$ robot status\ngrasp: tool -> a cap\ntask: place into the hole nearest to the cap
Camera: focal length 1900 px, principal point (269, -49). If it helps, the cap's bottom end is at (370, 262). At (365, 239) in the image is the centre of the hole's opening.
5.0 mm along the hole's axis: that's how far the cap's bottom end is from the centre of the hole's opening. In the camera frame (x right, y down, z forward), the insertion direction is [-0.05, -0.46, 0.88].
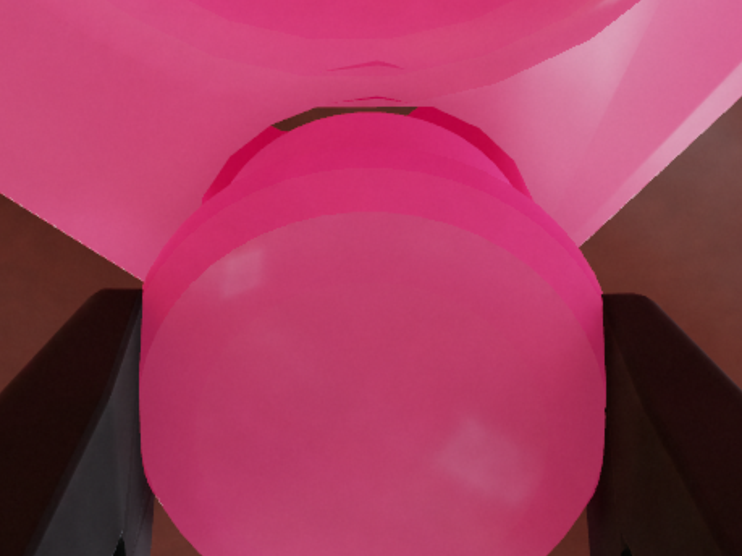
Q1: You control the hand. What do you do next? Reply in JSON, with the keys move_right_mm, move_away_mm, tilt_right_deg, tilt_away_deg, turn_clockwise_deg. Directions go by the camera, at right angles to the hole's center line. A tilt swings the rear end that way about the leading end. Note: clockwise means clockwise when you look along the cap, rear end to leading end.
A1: {"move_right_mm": -0.1, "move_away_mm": 1.7, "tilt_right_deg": 4, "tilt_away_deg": 10, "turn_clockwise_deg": 0}
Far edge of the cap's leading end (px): (391, 404)
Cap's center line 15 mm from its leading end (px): (370, 378)
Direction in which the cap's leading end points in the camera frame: [0.05, -0.31, 0.95]
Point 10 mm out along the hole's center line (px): (379, 330)
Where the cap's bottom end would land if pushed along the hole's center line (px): (363, 219)
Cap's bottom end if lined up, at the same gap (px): (372, 282)
